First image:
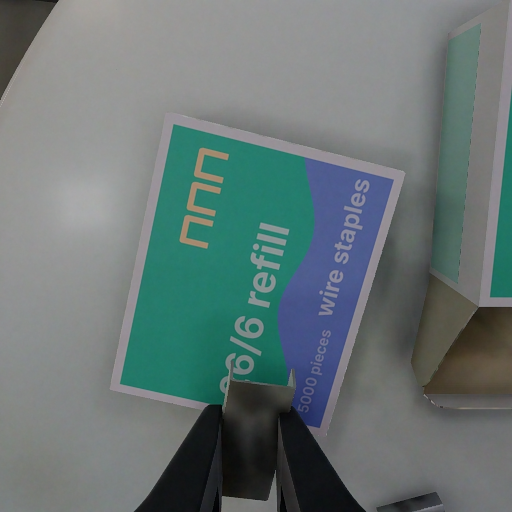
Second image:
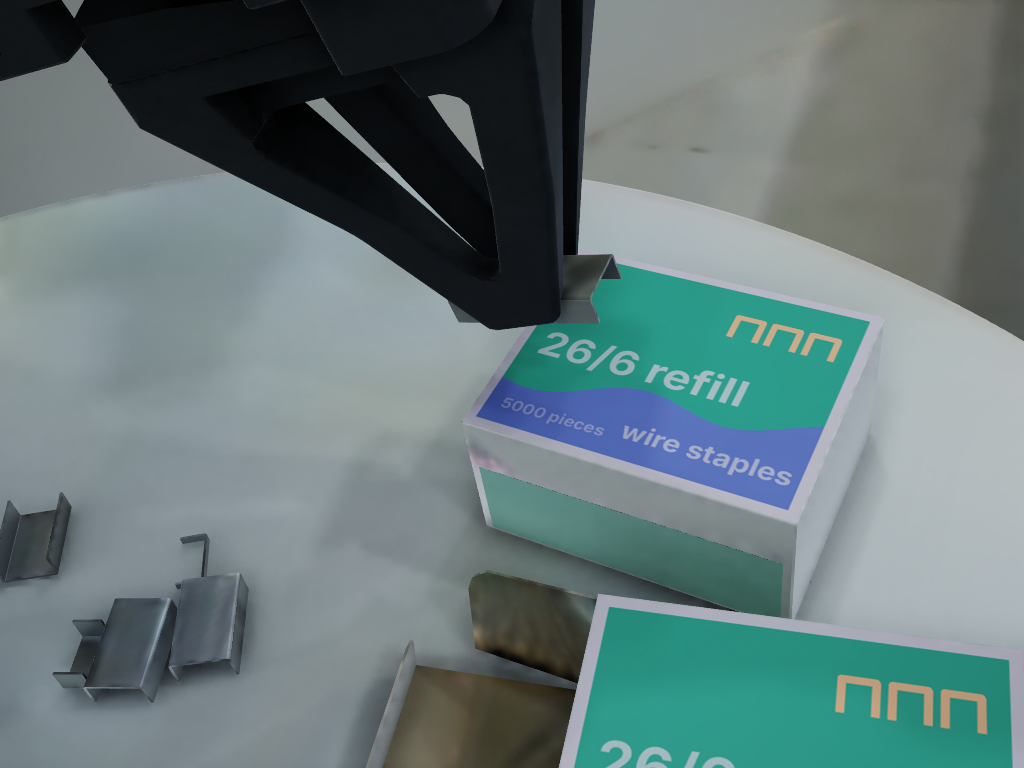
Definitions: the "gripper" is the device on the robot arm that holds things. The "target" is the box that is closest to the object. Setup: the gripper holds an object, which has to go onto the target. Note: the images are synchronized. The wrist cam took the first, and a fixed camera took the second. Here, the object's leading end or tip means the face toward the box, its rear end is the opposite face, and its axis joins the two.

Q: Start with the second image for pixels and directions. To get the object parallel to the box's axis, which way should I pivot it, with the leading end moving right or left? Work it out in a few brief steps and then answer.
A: Leading end at [538, 300]
10 mm back along its center line: [520, 259]
If it were straight, that would be at [532, 259]
The difference has a component of 12.3 px left
At about 5.49 px/mm, that's 12.3 / 5.49 = 2.2 mm
Its rear end leans asin(2.2 / 10) = 13° that way, so its leading end points right
=> Left
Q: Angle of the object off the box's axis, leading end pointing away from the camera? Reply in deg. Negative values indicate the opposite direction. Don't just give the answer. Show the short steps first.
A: Leading end at [538, 300]
10 mm back along its center line: [520, 259]
If it were straight, that would be at [532, 259]
The difference has a component of 2.4 px away from the camera
At about 3.59 px/mm, that's 2.4 / 3.59 = 0.7 mm
Its rear end leans asin(0.7 / 10) = 4° that way, so its leading end points towards the camera
=> -4
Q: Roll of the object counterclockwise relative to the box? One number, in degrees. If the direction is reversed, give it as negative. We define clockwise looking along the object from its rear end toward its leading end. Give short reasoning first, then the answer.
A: Across its leading end, its midline runs from [471, 300] to [610, 299]
Matched to the box, that would run from [474, 295] to [608, 304]
So it's rolled about 5° counterclockwise
=> +5
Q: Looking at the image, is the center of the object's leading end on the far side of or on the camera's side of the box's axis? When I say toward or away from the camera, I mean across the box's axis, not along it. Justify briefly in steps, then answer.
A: The second image: leading end at [538, 300], box at [674, 368]
The first image: leading end at [250, 422], box at [251, 286]
Let g be the gap along the axis, d the offset away from the second image's camera, and s the offset to the right in the second image
s ≈ -24.0 mm
In the second image it looks 14.2 mm out along the axis: 0.69 g + 0.72 d + 0.05 s = 14.2
In the first image it looks -0.2 mm across the axis (right is positive): -0.97 d - 0.25 s = -0.2
Solving: g = 15.6 mm, d = 6.4 mm
=> Far side
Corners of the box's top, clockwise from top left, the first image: [164, 109], [408, 171], [326, 439], [107, 391]
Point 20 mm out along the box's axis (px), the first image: [251, 314]
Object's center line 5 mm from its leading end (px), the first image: [250, 441]
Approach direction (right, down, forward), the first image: [-0.01, -0.21, 0.98]
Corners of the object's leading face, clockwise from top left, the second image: [483, 278], [621, 276], [599, 323], [458, 322]
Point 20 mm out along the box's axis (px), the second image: [670, 291]
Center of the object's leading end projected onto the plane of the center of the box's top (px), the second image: [548, 358]
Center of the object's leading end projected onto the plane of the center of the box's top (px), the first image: [250, 388]
